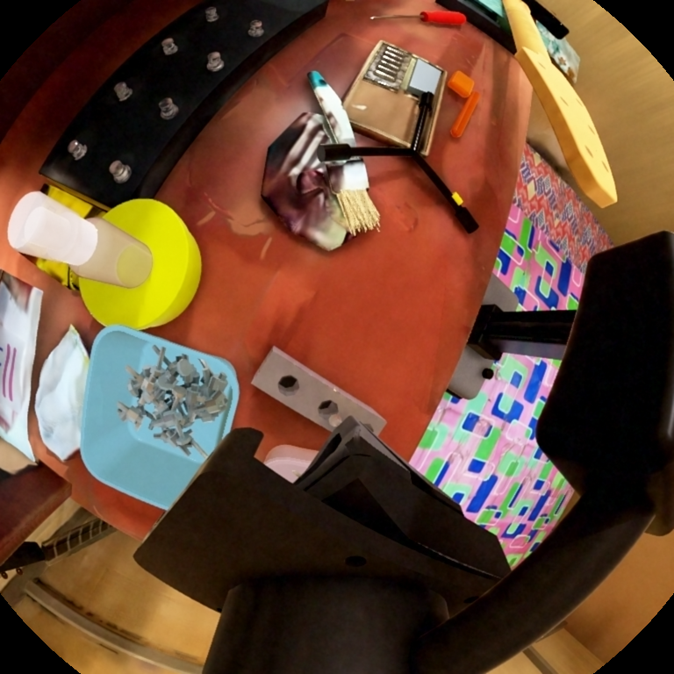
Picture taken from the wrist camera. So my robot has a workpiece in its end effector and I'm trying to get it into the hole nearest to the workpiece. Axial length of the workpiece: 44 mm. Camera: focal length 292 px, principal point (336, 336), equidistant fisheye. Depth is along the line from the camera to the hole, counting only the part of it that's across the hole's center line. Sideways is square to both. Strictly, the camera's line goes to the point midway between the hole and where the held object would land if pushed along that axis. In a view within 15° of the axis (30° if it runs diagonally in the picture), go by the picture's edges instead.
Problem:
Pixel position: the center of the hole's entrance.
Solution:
(328, 410)

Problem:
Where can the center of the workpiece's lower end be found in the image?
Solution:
(334, 419)

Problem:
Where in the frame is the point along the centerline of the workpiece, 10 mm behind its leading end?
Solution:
(338, 423)

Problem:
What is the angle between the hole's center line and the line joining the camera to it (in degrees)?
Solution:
20°

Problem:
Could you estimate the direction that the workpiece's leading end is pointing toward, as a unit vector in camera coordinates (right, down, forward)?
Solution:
[-0.22, 0.08, 0.97]

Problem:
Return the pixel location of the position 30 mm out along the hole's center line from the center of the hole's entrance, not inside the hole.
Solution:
(337, 425)

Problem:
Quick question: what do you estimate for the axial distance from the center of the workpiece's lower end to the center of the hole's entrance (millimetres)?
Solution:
14.6 mm

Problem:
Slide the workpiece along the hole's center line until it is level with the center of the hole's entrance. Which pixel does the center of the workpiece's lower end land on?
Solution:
(330, 413)

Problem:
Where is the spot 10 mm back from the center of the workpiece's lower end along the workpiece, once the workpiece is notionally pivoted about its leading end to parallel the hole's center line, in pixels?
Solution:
(337, 425)

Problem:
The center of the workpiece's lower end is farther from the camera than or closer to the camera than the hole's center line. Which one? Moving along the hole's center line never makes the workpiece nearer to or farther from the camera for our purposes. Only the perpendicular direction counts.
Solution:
Farther

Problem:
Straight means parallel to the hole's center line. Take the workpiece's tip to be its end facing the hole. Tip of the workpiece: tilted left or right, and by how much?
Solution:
Left by 5°

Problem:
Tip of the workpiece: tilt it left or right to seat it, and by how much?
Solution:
Right by 5°

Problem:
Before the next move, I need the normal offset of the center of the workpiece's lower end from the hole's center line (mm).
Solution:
2.6 mm
